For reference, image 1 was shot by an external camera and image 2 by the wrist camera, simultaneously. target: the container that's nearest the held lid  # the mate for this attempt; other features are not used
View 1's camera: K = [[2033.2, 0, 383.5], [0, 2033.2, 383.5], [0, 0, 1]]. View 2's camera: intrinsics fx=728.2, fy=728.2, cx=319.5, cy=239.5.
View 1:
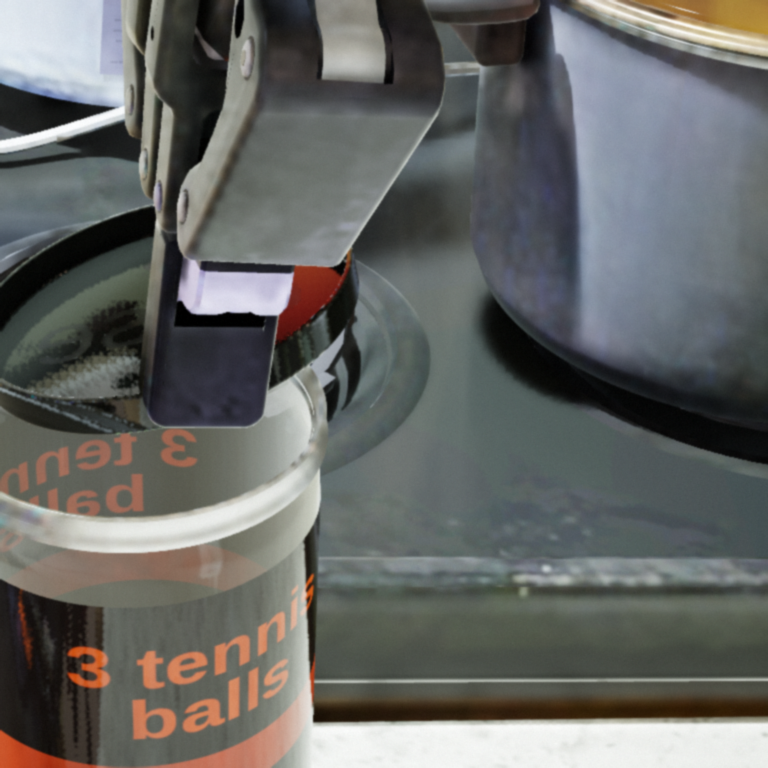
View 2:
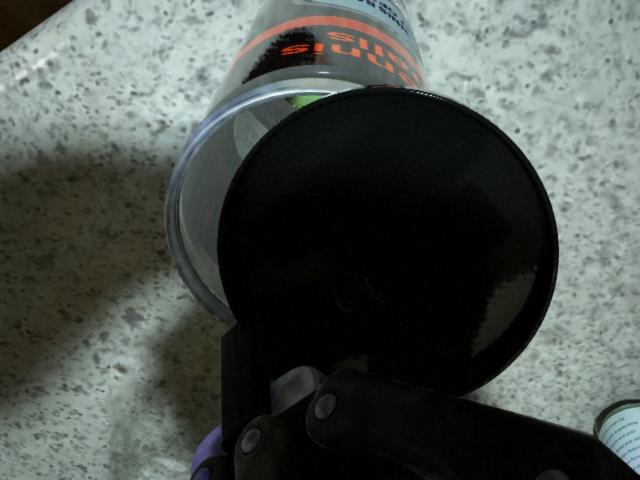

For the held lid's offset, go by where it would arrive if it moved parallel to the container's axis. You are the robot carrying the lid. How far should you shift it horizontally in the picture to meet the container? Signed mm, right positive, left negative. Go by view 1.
-8 mm
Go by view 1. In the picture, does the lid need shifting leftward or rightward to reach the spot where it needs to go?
It needs shifting leftward.
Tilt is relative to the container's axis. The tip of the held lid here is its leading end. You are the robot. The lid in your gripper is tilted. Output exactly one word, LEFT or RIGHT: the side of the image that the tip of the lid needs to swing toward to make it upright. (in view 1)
LEFT
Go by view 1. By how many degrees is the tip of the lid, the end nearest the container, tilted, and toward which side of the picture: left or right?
14° to the right
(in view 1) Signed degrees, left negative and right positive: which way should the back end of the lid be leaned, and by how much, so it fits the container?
+14°
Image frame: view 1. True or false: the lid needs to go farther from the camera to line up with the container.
False
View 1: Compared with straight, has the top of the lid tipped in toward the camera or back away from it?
It has tipped 2 degrees back away from the camera.
